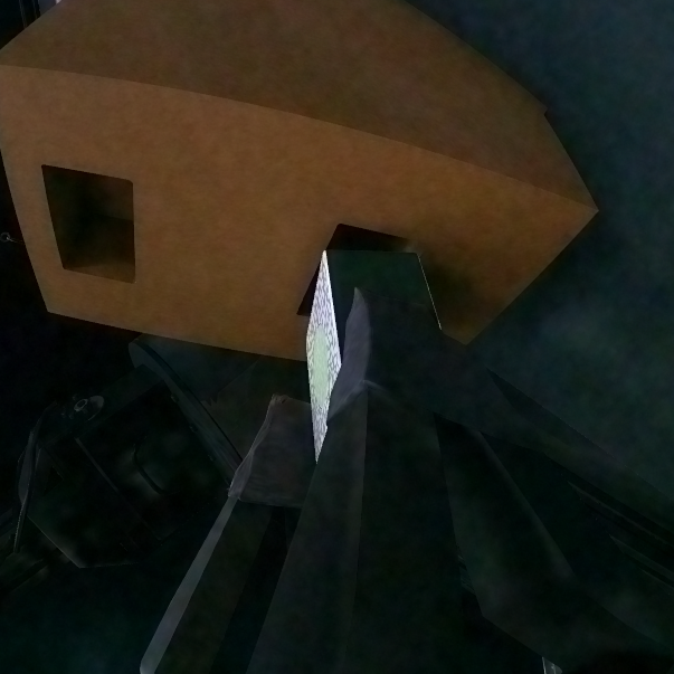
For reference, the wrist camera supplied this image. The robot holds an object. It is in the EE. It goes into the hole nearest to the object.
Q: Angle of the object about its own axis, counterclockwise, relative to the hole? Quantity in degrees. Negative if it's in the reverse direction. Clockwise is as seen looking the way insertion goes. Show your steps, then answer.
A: Across its leading end, its midline runs from [313, 298] to [397, 299]
Matched to the hole, that would run from [314, 294] to [394, 303]
So it's rolled about 9° counterclockwise
Answer: 9
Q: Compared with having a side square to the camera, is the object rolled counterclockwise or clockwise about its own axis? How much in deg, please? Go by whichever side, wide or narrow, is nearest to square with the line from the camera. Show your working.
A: Across its leading end, its midline runs from [313, 298] to [397, 299]
Square to the camera, that would run from [313, 306] to [398, 291]
So it's rolled about 17° clockwise
Answer: Clockwise, 17°
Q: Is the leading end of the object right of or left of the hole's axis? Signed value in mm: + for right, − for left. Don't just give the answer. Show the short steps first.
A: Leading end at [356, 299], hole at [356, 282]
Gap along the axis ≈ 5.0 mm
Pushed straight in, it lands at [355, 282]
Its miss has a component of 0.9 px left
Scale that way ≈ 3.98 px/mm
Offset = 0.9 / 3.98 = 0.2 mm
Answer: -0.2
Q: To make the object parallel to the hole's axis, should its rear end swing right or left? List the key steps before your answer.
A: Leading end at [356, 299]
10 mm back along its center line: [361, 333]
If it were straight, that would be at [357, 334]
The difference has a component of 4.6 px right
At about 4.32 px/mm, that's 4.6 / 4.32 = 1.1 mm
Its rear end leans asin(1.1 / 10) = 6° that way, so its leading end points left
Answer: Left
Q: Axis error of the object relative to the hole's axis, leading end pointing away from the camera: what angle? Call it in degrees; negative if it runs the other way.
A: 2
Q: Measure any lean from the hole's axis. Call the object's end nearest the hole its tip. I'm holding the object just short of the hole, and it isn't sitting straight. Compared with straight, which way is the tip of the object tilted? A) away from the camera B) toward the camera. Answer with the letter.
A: A
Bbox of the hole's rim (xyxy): [295, 222, 429, 327]
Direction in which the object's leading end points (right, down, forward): [-0.08, -0.75, 0.66]
